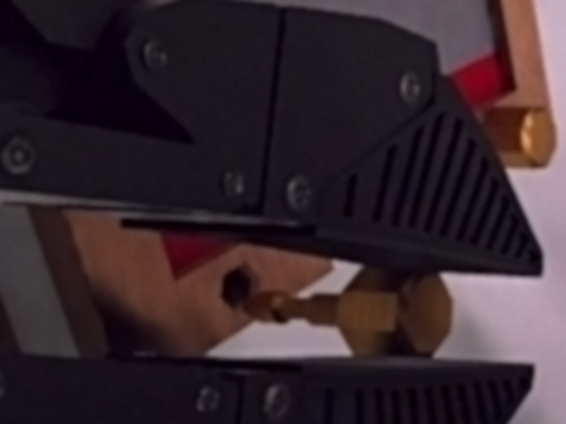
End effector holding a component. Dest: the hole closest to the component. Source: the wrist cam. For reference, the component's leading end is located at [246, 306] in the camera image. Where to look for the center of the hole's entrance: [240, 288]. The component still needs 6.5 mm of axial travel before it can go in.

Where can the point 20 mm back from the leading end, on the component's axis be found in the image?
[345, 310]

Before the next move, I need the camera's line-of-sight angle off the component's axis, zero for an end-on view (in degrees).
48

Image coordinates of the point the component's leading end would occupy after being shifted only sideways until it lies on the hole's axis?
[271, 290]

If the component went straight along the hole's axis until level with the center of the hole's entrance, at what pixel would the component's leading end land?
[214, 304]

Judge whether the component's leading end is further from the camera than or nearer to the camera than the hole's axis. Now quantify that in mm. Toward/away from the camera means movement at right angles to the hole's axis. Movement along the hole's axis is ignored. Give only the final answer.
5.8 mm nearer

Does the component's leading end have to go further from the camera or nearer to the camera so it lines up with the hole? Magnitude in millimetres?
5.8 mm further

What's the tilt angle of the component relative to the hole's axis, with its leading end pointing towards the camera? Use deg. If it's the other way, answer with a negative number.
-1

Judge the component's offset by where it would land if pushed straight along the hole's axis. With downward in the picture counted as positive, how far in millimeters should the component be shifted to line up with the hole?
-3.0 mm
